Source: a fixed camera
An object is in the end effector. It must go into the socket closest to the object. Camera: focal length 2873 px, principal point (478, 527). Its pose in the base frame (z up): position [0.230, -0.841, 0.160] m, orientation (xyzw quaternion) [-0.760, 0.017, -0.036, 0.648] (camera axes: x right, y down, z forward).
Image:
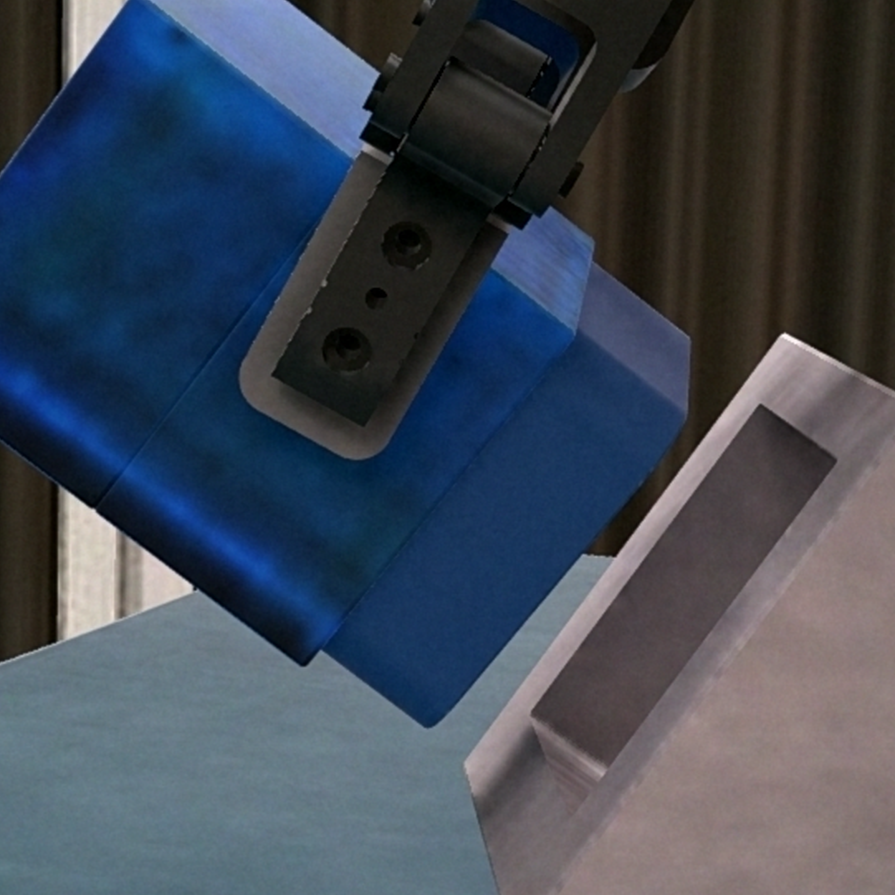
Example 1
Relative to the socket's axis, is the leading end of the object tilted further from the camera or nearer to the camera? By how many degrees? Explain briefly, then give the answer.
If it were straight, the object would be seen about 80° from end-on
It's seen about 81° from end-on
Its back end leans 81 - 80 = 1° further from the camera, so its leading end points nearer to the camera
Answer: 1 degree nearer
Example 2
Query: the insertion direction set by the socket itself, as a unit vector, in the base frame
[0.83, 0.00, -0.56]
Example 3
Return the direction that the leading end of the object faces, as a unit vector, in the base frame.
[0.81, -0.03, -0.59]
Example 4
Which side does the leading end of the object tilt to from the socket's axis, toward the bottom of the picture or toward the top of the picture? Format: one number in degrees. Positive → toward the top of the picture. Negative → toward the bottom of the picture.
-2
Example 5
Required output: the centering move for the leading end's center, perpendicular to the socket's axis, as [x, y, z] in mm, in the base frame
[0.6, -0.4, 0.9]
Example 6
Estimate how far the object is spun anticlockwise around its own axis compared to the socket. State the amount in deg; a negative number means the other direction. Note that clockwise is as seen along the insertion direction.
-11
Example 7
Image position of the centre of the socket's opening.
(671, 596)
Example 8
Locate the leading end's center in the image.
(565, 528)
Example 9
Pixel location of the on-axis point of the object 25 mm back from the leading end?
(431, 426)
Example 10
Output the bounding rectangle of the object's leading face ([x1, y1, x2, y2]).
[424, 327, 692, 750]
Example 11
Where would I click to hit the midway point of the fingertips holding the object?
(334, 352)
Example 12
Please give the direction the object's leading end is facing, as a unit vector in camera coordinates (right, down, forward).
[0.79, 0.60, 0.13]
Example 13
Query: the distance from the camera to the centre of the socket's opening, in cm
42.7 cm
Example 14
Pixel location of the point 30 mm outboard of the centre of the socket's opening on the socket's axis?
(509, 480)
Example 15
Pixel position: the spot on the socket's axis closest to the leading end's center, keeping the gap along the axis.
(569, 523)
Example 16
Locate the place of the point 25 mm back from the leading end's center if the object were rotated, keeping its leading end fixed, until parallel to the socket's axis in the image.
(428, 430)
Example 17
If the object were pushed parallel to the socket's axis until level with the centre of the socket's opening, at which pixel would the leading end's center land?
(667, 601)
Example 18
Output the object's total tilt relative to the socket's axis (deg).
2
